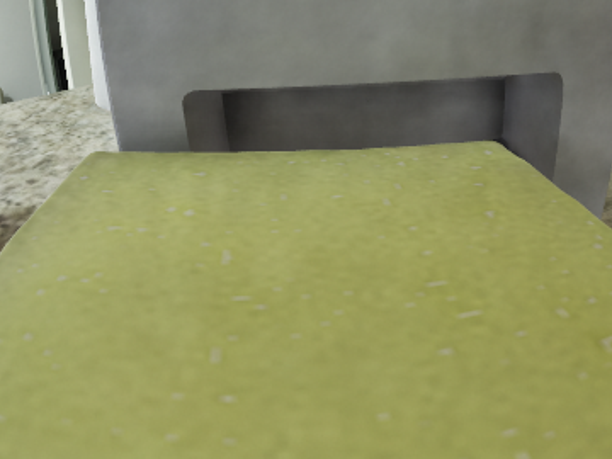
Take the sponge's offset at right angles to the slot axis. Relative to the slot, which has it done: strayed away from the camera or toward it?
away

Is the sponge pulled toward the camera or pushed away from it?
pushed

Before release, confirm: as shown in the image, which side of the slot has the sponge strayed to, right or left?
Left

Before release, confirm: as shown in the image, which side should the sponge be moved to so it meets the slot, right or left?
Right

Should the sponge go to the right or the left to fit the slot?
It should go to the right.

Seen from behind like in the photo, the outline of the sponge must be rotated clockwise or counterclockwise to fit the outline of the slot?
counterclockwise

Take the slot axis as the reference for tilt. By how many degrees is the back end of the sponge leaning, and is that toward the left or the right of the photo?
7°, toward the right.
